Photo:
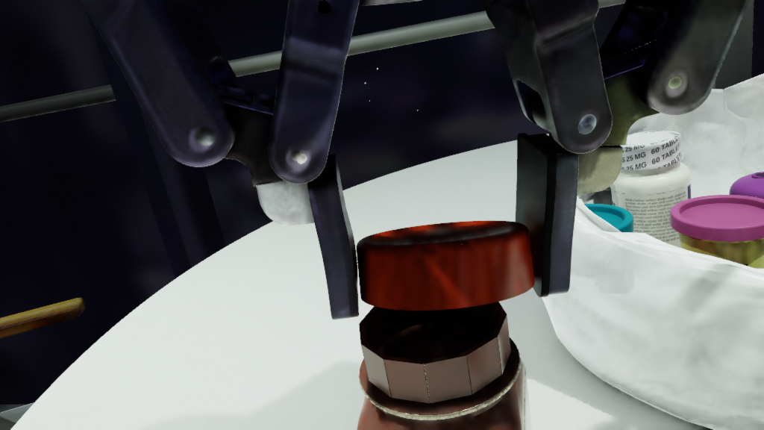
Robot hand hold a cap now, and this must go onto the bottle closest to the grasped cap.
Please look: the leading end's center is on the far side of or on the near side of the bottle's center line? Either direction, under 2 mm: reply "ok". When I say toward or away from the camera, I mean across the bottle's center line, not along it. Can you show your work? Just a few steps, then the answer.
Leading end at (445, 287), bottle at (430, 318)
Gap along the axis ≈ 6.6 mm
Pushed straight on, it lands at (449, 310)
Its miss has a component of 5.4 px to the far side
Scale that way ≈ 1.93 px/mm
Offset = 5.4 / 1.93 = 2.8 mm
Answer: Far side
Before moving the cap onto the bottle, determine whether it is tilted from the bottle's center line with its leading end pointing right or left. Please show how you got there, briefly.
Leading end at (445, 287)
10 mm back along its center line: (442, 249)
If it were straight, that would be at (440, 252)
The difference has a component of 2.7 px right
At about 3.98 px/mm, that's 2.7 / 3.98 = 0.7 mm
Its top leans asin(0.7 / 10) = 4° that way, so its leading end points left
Answer: Left
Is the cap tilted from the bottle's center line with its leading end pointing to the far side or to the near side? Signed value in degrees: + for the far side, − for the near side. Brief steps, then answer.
Leading end at (445, 287)
10 mm back along its center line: (442, 249)
If it were straight, that would be at (440, 252)
The difference has a component of 3.4 px to the far side
At about 1.53 px/mm, that's 3.4 / 1.53 = 2.2 mm
Its top leans asin(2.2 / 10) = 13° that way, so its leading end points to the near side
Answer: -13
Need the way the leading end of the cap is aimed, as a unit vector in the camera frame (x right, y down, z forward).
[0.10, 0.99, 0.09]
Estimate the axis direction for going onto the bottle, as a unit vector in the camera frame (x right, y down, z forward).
[0.18, 0.94, 0.30]
